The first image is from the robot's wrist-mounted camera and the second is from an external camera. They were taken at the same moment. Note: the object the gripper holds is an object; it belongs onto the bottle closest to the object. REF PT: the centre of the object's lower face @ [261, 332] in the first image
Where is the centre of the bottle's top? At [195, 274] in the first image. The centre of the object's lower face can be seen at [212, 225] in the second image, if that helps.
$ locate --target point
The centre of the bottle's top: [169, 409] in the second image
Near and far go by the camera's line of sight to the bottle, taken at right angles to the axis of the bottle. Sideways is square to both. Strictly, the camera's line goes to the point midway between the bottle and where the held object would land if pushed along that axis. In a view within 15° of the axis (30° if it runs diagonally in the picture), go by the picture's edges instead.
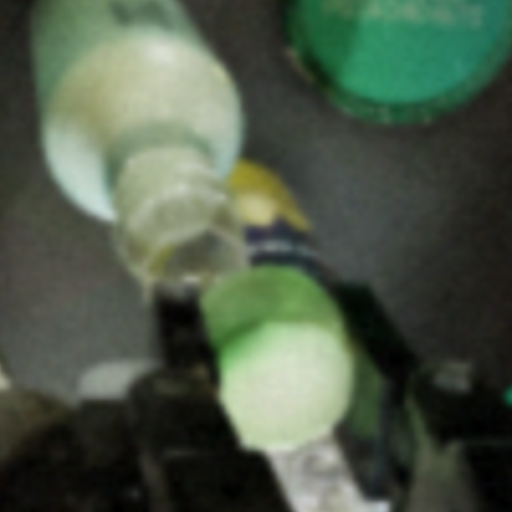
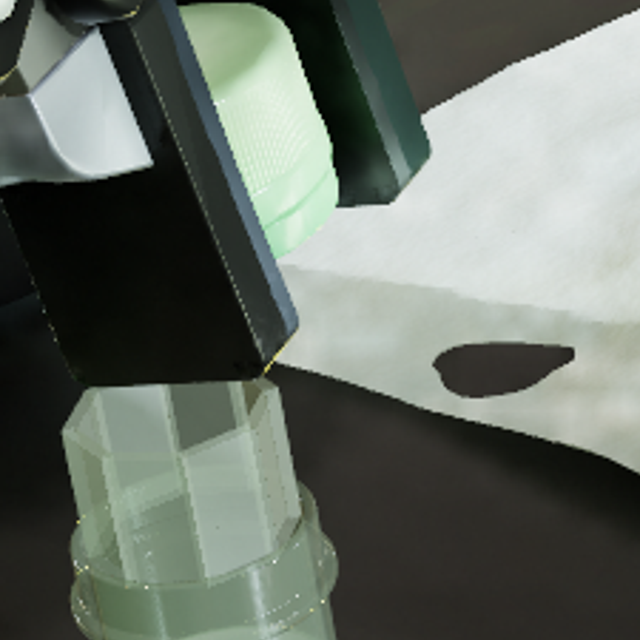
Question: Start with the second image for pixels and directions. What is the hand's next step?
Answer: Tilt the object's back end 7 degrees to the right, pivoting on its leading end. Move the object 7.2 mm to the left and 5.8 mm toward the viewer. Then push it straight on.
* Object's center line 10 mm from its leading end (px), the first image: [272, 361]
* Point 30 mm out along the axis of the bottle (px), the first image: [230, 372]
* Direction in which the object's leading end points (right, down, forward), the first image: [-0.01, -0.41, 0.91]
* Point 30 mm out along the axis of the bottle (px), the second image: [113, 124]
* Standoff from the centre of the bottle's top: 15.3 mm
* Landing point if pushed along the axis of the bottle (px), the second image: [239, 367]
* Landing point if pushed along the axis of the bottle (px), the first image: [242, 286]
